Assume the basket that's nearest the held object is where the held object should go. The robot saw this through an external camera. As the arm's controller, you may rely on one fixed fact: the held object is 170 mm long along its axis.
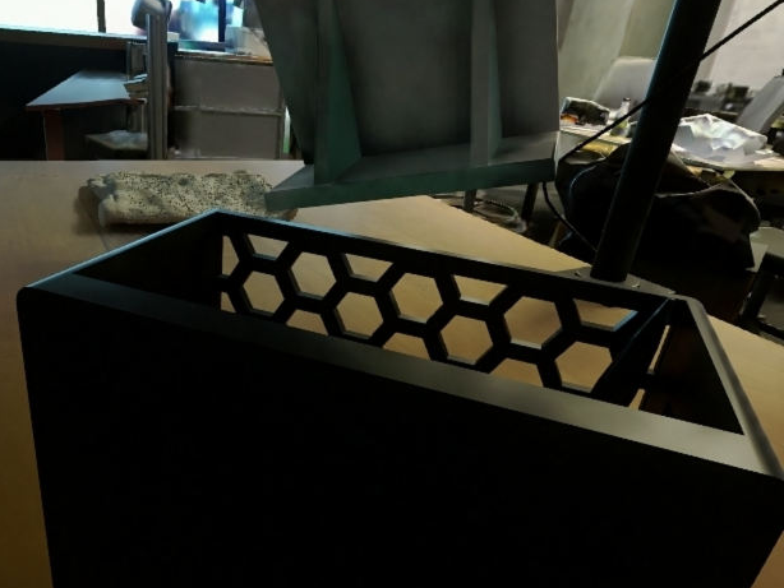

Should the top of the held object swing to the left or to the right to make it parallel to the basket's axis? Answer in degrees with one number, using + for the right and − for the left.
16
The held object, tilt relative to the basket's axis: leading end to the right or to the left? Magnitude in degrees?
16° right
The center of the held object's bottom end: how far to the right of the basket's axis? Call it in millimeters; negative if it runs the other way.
0
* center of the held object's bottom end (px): (414, 179)
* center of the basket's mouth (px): (396, 287)
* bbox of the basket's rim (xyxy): [70, 211, 746, 436]
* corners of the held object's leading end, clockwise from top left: (267, 212), (314, 177), (560, 146), (555, 182)
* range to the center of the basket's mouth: 14.3 cm
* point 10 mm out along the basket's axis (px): (403, 244)
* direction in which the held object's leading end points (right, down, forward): [0.20, 0.87, 0.44]
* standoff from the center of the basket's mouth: 23 mm
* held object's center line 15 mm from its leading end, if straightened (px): (426, 101)
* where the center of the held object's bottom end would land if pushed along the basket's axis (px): (396, 286)
